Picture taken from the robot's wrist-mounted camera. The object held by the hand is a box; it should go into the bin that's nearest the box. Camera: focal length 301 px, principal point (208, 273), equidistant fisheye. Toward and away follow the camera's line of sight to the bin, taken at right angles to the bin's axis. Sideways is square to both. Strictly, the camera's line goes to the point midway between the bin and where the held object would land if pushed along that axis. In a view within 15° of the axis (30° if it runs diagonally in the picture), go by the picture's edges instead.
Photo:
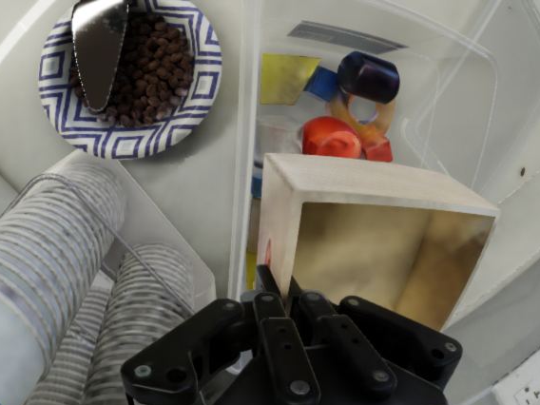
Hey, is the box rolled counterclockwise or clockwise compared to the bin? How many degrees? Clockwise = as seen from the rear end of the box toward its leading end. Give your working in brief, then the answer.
Across its leading end, its midline runs from (257, 251) to (417, 249)
Matched to the bin, that would run from (257, 248) to (417, 252)
So it's rolled about 2° counterclockwise
Final answer: counterclockwise, 2 degrees
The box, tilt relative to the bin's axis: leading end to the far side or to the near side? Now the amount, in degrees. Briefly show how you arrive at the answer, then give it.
Leading end at (348, 250)
50 mm back along its center line: (379, 296)
If it were straight, that would be at (378, 296)
The difference has a component of 0.4 px to the near side
At about 1.02 px/mm, that's 0.4 / 1.02 = 0.4 mm
Its rear end leans asin(0.4 / 50) = 0° that way
Final answer: 0 degrees
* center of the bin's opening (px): (367, 237)
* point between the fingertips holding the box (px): (269, 280)
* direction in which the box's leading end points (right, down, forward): [-0.02, -0.60, 0.80]
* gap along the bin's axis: 8.4 mm
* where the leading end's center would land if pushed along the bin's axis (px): (343, 243)
